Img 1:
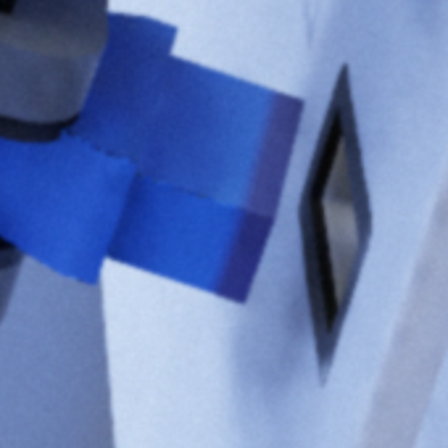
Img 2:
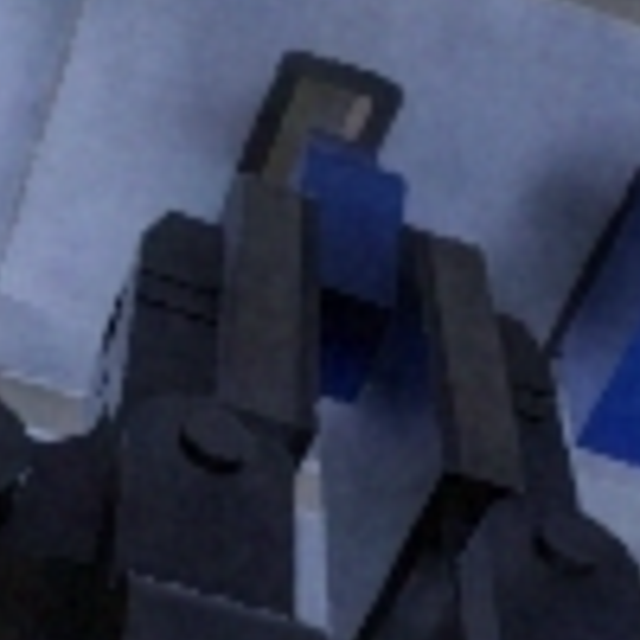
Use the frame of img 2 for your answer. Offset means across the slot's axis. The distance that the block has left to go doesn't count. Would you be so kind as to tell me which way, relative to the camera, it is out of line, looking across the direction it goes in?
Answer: Away from the camera
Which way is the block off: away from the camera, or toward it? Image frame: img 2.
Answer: away
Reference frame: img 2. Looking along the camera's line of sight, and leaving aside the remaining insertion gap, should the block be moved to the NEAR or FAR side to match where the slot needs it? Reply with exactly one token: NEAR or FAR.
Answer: NEAR
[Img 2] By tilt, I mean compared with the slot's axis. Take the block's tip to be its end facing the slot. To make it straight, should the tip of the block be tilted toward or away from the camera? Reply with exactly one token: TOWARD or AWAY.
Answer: TOWARD
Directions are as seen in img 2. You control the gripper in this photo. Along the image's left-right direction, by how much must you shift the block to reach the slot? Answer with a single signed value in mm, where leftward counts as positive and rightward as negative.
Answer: +1.0 mm
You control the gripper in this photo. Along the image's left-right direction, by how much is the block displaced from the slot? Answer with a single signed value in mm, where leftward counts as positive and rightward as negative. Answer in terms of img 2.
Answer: -1.0 mm
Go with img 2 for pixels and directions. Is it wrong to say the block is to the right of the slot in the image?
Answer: No
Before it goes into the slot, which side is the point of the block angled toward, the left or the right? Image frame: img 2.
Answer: It's angled toward the left.
